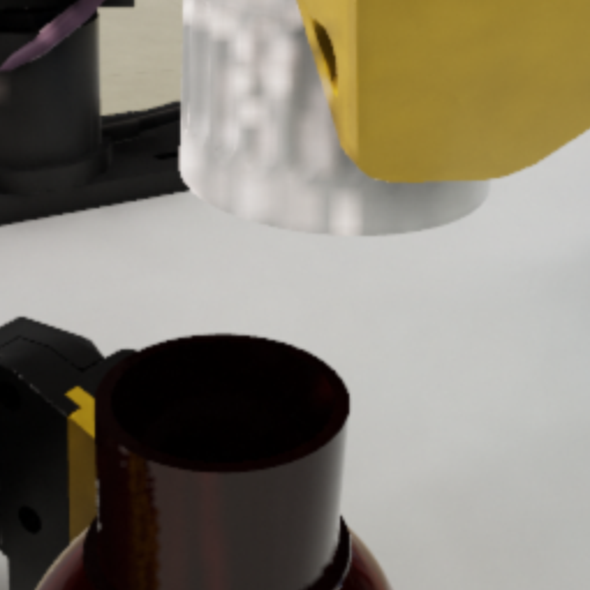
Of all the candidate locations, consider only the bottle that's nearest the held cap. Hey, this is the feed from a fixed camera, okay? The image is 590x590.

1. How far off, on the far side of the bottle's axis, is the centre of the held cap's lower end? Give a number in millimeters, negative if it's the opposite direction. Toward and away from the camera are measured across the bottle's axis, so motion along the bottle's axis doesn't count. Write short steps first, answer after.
Lower end at [336, 173], bottle at [224, 396]
Gap along the axis ≈ 23.5 mm
Pushed straight on, it lands at [321, 380]
Its miss has a component of 20.2 px farther from the camera
Scale that way ≈ 5.2 px/mm
Offset = 20.2 / 5.2 = 3.9 mm
Answer: 3.9
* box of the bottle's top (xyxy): [93, 333, 350, 472]
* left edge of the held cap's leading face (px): [180, 165]
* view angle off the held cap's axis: 69 deg
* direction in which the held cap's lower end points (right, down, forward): [-0.08, 0.90, 0.42]
